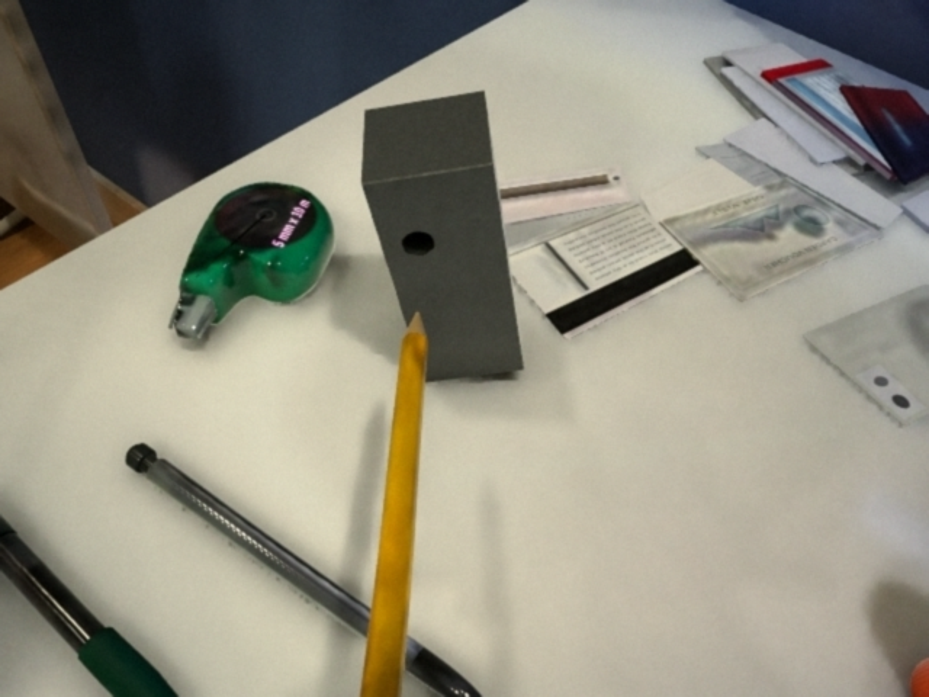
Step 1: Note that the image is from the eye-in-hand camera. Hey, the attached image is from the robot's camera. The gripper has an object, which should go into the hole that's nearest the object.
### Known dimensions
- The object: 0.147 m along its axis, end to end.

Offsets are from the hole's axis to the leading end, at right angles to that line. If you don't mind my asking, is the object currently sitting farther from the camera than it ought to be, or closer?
farther

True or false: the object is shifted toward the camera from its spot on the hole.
False

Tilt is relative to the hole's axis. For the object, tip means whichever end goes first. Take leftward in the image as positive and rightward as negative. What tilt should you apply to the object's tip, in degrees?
4°

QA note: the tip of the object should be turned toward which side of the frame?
Left

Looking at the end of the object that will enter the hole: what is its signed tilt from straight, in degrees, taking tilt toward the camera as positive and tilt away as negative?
-12°

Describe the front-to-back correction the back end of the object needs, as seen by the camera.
Leaning away from the camera
